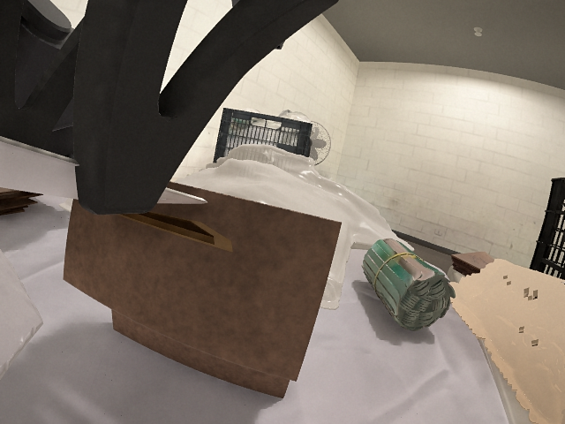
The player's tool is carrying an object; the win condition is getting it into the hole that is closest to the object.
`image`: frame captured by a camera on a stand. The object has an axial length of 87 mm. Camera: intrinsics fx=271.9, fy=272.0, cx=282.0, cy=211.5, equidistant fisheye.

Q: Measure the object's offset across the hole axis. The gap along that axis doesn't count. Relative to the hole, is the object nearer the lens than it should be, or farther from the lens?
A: Nearer
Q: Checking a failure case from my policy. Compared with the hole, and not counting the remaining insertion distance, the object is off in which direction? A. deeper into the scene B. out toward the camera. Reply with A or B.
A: B
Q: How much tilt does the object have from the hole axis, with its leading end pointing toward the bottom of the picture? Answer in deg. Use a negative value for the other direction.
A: +1
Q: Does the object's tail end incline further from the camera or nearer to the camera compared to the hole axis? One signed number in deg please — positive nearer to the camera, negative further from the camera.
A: +1
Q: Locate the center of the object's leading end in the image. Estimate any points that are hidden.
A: [151, 202]
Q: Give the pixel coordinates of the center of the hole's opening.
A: [152, 217]
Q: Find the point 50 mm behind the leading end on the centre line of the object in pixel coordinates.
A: [5, 173]
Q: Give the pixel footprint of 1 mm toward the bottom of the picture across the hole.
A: 3.1
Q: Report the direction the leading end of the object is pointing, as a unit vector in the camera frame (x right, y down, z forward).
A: [0.10, 0.07, 0.99]
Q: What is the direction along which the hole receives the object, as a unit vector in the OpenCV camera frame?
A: [0.13, 0.06, 0.99]
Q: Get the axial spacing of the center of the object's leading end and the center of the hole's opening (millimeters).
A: 3.1 mm
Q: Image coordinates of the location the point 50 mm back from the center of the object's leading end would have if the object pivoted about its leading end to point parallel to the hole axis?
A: [2, 176]
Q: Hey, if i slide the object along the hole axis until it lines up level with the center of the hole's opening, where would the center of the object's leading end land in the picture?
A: [156, 203]
